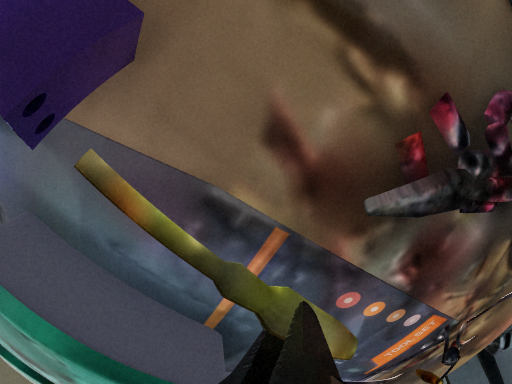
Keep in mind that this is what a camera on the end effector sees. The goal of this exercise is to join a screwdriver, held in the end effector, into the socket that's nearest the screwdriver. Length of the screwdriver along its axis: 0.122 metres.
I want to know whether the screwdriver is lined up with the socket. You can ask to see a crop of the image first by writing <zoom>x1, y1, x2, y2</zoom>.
<zoom>0, 80, 160, 240</zoom>
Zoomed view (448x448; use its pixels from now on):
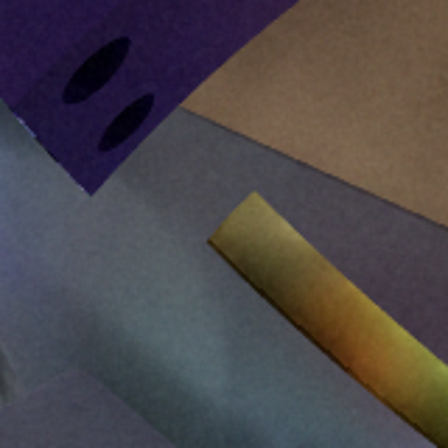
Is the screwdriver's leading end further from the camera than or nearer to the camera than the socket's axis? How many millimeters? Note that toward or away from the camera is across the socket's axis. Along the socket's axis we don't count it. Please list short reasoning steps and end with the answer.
Leading end at (229, 214), socket at (97, 71)
Gap along the axis ≈ 20.4 mm
Pushed straight in, it lands at (104, 78)
Its miss has a component of 10.6 px further from the camera
Scale that way ≈ 5.38 px/mm
Offset = 10.6 / 5.38 = 2.0 mm
Answer: further, 2.0 mm
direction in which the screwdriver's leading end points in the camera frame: [-0.69, -0.65, -0.31]
